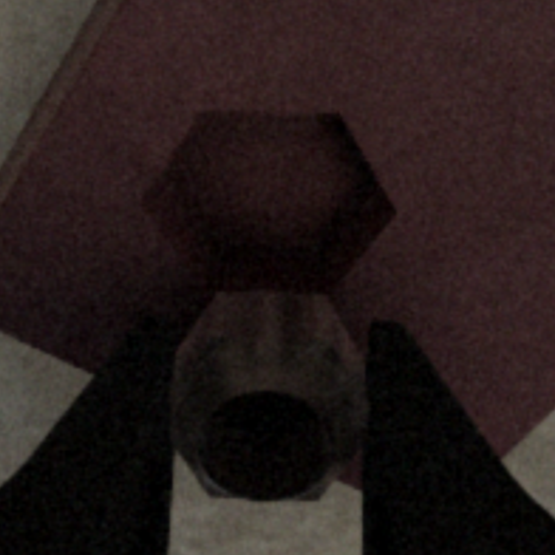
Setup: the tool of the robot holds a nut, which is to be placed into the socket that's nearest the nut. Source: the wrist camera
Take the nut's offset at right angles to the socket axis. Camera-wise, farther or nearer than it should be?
Farther

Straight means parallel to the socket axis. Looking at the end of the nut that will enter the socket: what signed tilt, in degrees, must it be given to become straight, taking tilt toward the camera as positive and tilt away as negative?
12°
